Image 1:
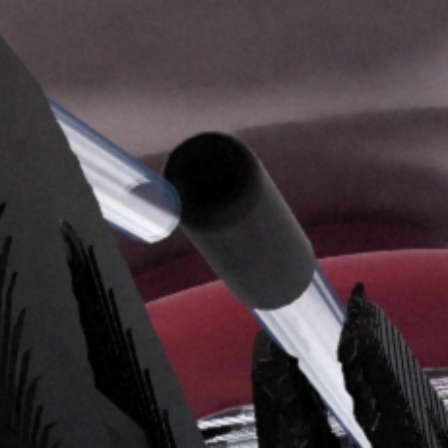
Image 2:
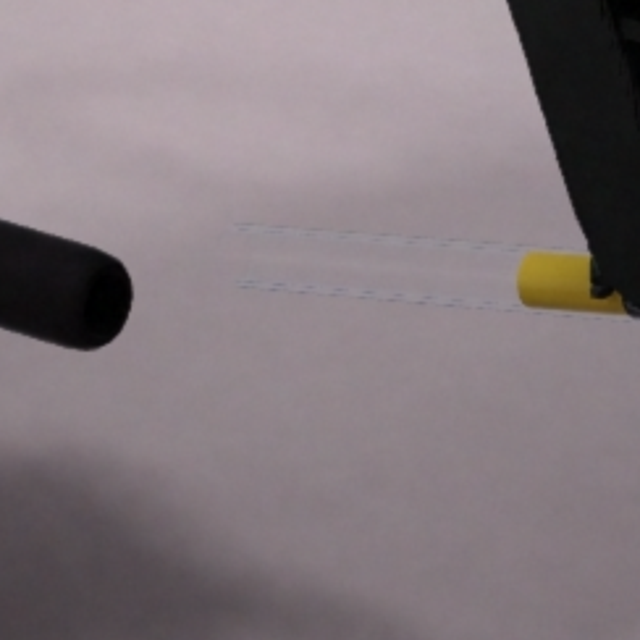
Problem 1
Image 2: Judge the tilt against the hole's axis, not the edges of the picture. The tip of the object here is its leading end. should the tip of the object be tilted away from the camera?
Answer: no
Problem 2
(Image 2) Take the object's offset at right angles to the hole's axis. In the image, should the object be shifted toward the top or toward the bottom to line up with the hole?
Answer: Toward the bottom
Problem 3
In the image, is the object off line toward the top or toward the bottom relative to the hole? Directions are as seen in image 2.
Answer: Toward the top
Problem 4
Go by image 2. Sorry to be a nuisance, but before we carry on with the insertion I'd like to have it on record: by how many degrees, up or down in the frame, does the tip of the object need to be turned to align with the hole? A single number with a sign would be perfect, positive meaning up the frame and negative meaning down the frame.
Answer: +11°
